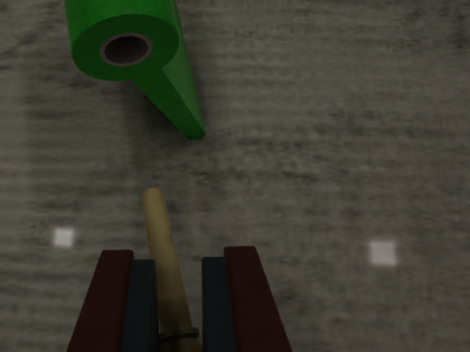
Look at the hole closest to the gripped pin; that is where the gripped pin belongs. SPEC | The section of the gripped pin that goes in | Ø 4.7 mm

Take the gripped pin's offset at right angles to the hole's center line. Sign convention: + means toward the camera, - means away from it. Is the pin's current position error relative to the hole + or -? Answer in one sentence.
The error is +.
